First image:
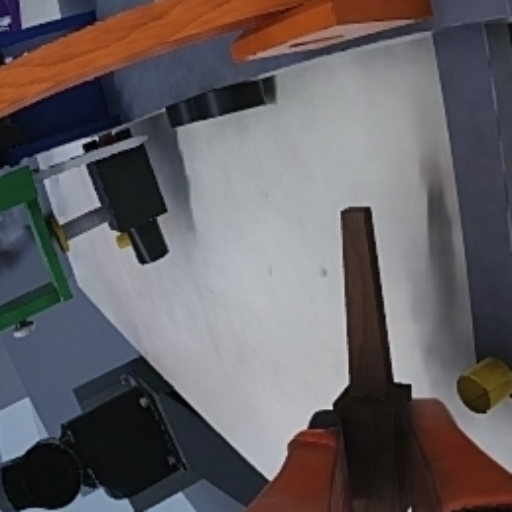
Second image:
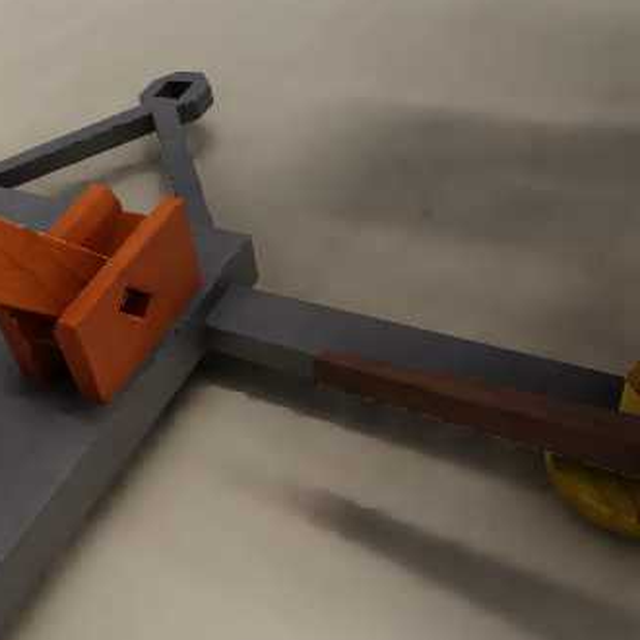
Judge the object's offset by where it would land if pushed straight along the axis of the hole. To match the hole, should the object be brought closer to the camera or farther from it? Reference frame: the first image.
Closer

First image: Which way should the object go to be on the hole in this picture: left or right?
left

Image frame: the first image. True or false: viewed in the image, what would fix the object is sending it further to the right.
False

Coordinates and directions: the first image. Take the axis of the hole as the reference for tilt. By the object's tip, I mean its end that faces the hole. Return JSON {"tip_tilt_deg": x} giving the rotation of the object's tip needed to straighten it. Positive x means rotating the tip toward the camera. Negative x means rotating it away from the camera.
{"tip_tilt_deg": 2}

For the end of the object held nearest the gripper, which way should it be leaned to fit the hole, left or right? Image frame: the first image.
right
